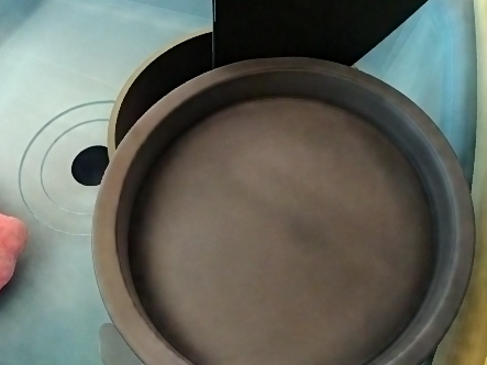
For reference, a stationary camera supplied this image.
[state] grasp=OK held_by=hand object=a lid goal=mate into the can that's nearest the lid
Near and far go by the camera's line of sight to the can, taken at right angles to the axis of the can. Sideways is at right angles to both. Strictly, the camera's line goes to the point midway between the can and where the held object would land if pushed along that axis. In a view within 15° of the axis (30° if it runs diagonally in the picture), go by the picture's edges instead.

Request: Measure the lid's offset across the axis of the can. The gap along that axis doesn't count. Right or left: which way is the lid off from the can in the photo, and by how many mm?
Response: Right, 12 mm
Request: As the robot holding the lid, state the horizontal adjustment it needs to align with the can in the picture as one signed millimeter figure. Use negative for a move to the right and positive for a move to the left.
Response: +12 mm
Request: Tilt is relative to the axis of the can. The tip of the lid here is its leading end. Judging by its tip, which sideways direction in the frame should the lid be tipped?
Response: Right
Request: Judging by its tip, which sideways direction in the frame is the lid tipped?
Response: Left
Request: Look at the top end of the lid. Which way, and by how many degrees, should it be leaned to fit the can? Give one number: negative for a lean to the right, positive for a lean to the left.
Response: +2°
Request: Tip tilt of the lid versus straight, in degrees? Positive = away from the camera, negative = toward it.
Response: -2°
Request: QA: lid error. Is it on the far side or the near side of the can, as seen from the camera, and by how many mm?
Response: Near side, 25 mm
